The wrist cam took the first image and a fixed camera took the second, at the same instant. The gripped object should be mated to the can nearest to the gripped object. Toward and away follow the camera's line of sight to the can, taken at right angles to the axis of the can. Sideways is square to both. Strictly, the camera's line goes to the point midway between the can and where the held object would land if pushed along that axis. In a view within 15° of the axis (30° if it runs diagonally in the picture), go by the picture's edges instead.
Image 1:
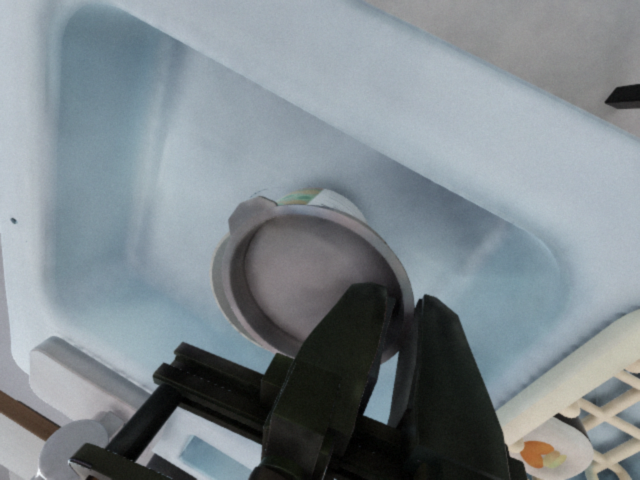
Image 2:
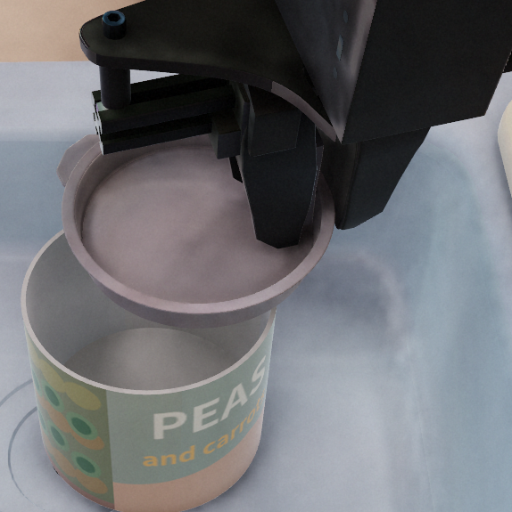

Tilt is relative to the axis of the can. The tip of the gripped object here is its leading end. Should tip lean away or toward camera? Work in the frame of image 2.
toward
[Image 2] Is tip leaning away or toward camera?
away
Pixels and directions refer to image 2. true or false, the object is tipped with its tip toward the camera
false
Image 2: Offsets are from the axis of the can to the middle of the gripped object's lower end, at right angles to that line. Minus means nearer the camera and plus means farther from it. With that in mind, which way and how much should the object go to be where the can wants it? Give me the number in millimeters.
-17 mm
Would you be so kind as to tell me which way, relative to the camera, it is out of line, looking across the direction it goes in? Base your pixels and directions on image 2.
Away from the camera
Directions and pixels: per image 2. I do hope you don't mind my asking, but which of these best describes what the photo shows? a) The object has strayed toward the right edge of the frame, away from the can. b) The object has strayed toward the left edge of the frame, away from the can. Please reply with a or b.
a
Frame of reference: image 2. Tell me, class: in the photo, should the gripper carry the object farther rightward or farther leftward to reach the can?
It should carry it farther leftward.
